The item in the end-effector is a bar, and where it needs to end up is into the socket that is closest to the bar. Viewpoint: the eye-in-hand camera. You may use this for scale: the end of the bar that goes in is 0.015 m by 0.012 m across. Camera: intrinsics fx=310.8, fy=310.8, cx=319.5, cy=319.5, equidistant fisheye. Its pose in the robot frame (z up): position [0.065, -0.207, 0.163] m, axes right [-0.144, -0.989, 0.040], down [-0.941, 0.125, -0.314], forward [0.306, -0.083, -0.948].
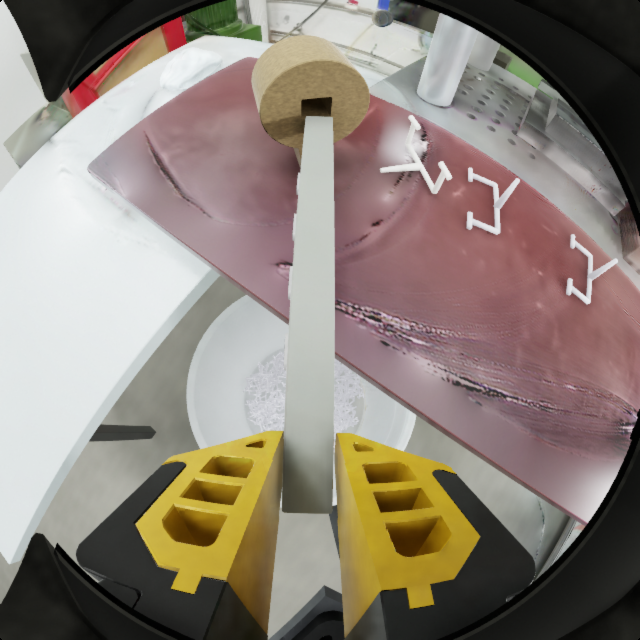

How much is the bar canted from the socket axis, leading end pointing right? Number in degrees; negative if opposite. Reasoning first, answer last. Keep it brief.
Leading end at [318, 124]
50 mm back along its center line: [316, 181]
If it were straight, that would be at [345, 184]
The difference has a component of 24.7 px left
At about 2.14 px/mm, that's 24.7 / 2.14 = 11.5 mm
Its back end leans asin(11.5 / 50) = 13° that way, so its leading end points right
So: 13
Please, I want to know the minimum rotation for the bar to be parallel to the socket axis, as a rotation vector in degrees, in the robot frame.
[0, -3, 16]
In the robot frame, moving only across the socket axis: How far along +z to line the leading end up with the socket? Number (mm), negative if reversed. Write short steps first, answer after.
Move right ≈ 2.7 mm, along [0.10, -0.92, 0.37]
Move to the far side ≈ -7.9 mm, along [0.04, -0.37, -0.93]
z: 2.7 × 0.37 + -7.9 × -0.93 = 8.3 mm
So: 8.3
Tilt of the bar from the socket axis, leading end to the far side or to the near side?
Far side
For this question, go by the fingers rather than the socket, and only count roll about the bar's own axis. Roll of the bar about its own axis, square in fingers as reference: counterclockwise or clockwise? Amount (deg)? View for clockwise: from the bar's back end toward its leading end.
Clockwise, 1°
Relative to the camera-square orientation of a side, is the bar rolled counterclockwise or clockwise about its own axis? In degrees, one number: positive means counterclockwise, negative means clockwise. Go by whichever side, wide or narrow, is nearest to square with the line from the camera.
0
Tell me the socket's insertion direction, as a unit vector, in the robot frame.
[0.99, 0.11, 0.00]
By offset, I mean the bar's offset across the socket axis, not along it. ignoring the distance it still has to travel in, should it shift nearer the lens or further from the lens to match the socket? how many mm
nearer the lens, 7.9 mm
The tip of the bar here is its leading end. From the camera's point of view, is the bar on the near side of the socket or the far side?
The far side.
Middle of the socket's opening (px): [316, 108]
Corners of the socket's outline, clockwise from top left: [301, 99], [332, 96], [330, 116], [301, 119]
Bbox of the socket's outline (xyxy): [301, 96, 332, 119]
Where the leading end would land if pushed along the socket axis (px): [316, 119]
